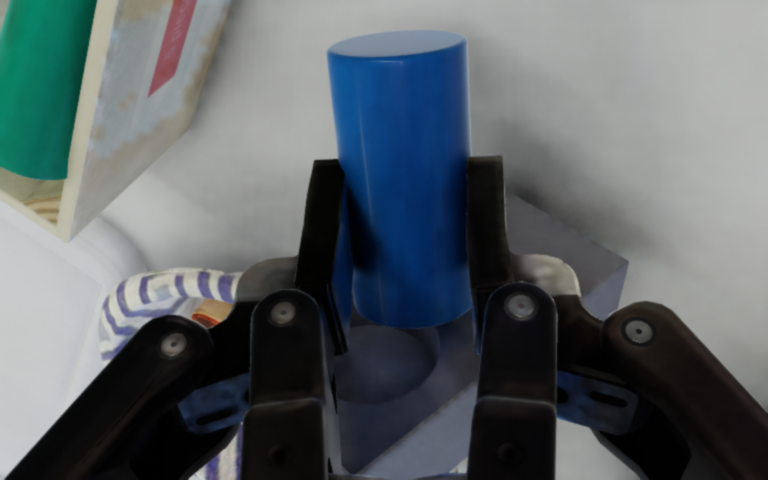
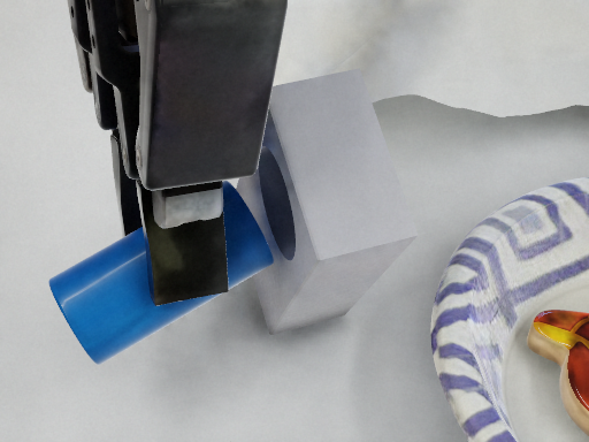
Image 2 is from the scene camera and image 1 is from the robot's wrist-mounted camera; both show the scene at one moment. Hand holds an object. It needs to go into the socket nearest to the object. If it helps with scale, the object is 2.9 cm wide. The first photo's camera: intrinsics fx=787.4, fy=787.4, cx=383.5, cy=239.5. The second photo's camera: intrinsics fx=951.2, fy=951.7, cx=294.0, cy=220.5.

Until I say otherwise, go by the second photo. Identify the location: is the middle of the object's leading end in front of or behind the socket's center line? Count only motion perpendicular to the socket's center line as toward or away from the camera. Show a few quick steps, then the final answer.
The second photo: leading end at x=250, y=221, socket at x=276, y=203
The first photo: leading end at x=415, y=298, socket at x=367, y=344
Let g be the gap along the axis, d the offset away from the second photo's camera, and s the offset downward in the second photo
s ≈ 3.3 mm
In the second photo it looks 8.9 mm out along the axis: 0.98 g + 0.22 d = 8.9
In the first photo it looks 11.8 mm across the axis (right is positive): 0.92 d - 0.38 s = 11.8
Solving: g = 5.9 mm, d = 14.2 mm
Answer: Behind

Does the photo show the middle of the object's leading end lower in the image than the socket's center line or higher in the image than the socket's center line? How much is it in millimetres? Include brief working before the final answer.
Leading end at x=250, y=221, socket at x=276, y=203
Gap along the axis ≈ 5.9 mm
Pushed straight in, it lands at x=268, y=216
Its miss has a component of 11.0 px toward the bottom of the picture
Scale that way ≈ 3.38 px/mm
Offset = 11.0 / 3.38 = 3.3 mm
Answer: 3.3 mm lower

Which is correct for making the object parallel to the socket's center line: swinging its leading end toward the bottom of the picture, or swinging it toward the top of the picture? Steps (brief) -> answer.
Leading end at x=250, y=221
50 mm back along its center line: x=103, y=305
If it were straight, that would be at x=85, y=261
The difference has a component of 48.0 px toward the bottom of the picture
At about 3.43 px/mm, that's 48.0 / 3.43 = 14.0 mm
Its back end leans asin(14.0 / 50) = 16° that way, so its leading end points toward the top of the picture
Answer: Down

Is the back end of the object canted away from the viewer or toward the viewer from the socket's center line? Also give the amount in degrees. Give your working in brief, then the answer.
If it were straight, the object would be seen about 79° from end-on
It's seen about 83° from end-on
Its back end leans 83 - 79 = 4° away from the viewer, so its leading end points toward the viewer
Answer: 4 degrees away

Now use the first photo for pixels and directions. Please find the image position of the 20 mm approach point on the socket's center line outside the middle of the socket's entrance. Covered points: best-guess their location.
x=364, y=282

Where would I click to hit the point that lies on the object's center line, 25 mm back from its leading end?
x=407, y=200

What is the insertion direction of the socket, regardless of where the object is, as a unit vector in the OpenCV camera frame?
[0.02, 0.76, 0.65]

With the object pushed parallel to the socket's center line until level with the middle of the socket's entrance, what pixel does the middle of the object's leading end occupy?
x=414, y=315
